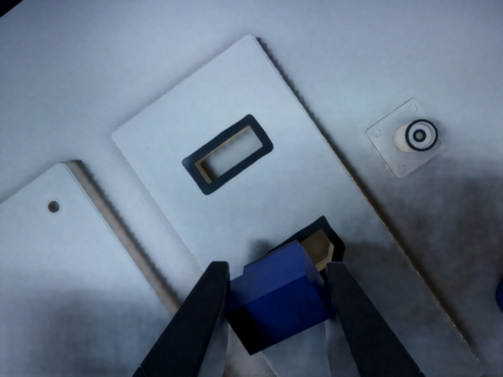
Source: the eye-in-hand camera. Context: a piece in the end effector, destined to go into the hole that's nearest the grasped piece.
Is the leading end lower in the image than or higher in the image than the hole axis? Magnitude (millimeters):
0 mm
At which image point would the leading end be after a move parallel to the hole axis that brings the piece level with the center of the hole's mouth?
(277, 261)
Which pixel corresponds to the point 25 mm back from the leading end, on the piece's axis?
(277, 312)
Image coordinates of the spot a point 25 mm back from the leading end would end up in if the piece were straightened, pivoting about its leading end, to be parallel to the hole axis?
(275, 286)
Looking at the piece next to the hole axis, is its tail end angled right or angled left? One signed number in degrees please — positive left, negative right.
-1
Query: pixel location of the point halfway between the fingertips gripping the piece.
(268, 276)
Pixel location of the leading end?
(277, 264)
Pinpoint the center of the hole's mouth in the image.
(304, 261)
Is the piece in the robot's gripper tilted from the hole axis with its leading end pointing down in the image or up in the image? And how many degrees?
Up, 14°
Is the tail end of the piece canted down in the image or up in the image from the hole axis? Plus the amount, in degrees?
Down, 14°
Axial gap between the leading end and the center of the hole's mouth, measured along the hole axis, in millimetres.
Unclear from nearly end-on: probably 0 to 14 mm. A look from the side would help.
